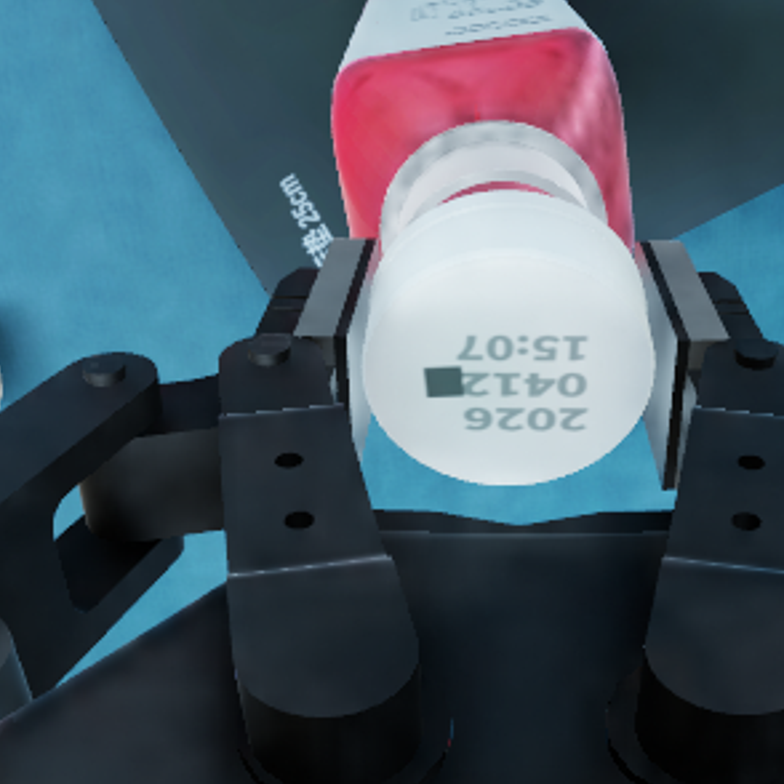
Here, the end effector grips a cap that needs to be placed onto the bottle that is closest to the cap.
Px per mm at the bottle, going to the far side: 5.7
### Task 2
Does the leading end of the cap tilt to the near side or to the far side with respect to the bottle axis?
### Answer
Near side
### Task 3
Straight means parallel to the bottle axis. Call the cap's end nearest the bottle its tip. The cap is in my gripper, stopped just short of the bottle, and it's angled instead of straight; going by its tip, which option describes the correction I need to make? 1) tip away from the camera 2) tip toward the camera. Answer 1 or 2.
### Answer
1
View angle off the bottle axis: 23°
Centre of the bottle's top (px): [500, 269]
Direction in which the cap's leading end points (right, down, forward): [-0.01, -0.48, 0.88]
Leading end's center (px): [507, 312]
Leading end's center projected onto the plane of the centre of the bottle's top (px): [500, 267]
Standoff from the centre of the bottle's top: 17 mm
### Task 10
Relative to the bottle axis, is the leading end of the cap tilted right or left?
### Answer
Right
